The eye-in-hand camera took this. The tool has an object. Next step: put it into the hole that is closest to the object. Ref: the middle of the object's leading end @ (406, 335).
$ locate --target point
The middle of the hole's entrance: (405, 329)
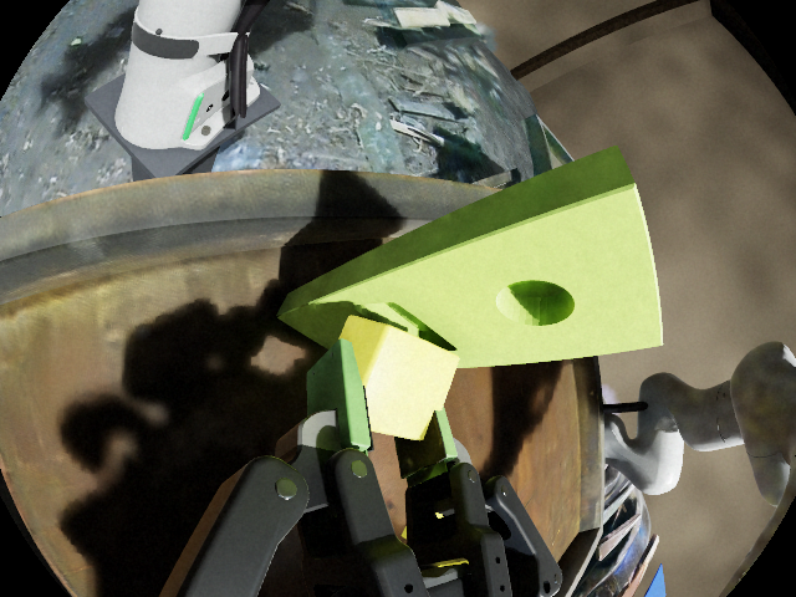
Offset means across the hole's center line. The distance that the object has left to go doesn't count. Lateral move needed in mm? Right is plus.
-1 mm

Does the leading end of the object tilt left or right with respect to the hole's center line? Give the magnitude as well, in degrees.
right, 1°

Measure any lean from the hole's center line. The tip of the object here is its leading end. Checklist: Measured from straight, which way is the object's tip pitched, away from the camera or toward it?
The tip is pitched 17° toward the camera.

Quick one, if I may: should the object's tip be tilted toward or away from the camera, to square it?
Away

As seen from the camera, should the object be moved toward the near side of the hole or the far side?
far
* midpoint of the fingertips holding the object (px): (374, 372)
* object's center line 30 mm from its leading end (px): (377, 415)
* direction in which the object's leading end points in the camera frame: [0.33, -0.92, 0.21]
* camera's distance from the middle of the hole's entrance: 11.6 cm
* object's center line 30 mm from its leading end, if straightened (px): (379, 417)
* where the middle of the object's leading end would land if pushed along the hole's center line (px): (410, 322)
